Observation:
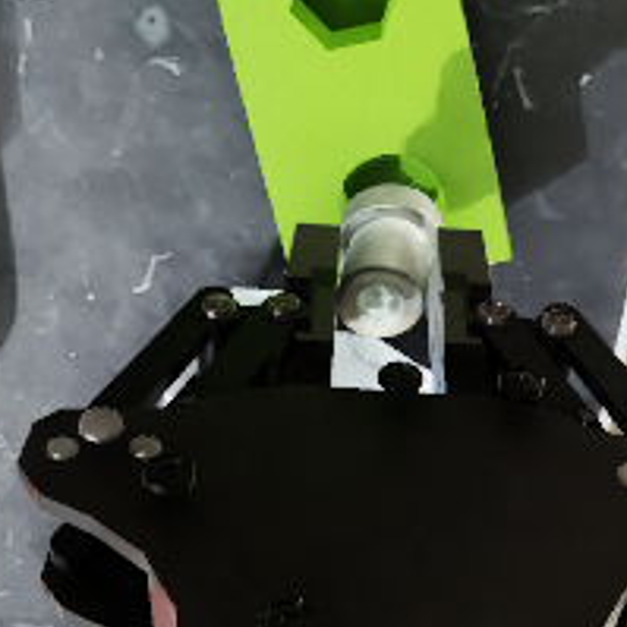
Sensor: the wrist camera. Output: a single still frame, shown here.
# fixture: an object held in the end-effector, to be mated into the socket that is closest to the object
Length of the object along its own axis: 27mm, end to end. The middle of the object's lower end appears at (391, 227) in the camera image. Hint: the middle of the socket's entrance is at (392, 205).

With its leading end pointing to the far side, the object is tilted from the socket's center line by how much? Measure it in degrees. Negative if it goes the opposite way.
-10
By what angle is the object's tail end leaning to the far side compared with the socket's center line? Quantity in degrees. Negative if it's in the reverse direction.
10
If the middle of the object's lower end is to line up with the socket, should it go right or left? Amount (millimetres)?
0.3 mm right
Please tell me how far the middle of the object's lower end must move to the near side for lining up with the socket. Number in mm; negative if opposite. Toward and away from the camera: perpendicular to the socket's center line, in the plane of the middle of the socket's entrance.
-1.6
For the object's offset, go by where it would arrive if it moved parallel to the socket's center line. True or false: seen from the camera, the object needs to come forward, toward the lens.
False
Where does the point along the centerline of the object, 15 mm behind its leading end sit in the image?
(391, 272)
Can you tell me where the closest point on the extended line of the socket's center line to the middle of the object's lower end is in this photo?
(393, 234)
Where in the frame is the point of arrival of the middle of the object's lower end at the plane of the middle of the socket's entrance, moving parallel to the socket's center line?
(390, 198)
